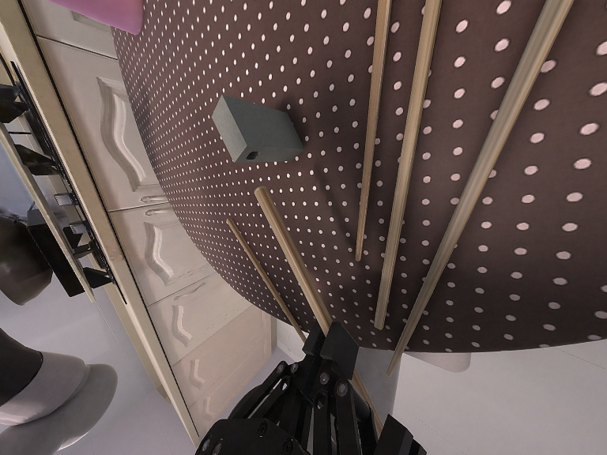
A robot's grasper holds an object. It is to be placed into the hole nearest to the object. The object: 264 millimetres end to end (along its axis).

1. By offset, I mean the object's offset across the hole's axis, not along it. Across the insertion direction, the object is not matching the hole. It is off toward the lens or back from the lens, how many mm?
Toward the lens, 7.6 mm.
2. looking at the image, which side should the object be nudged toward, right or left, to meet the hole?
right
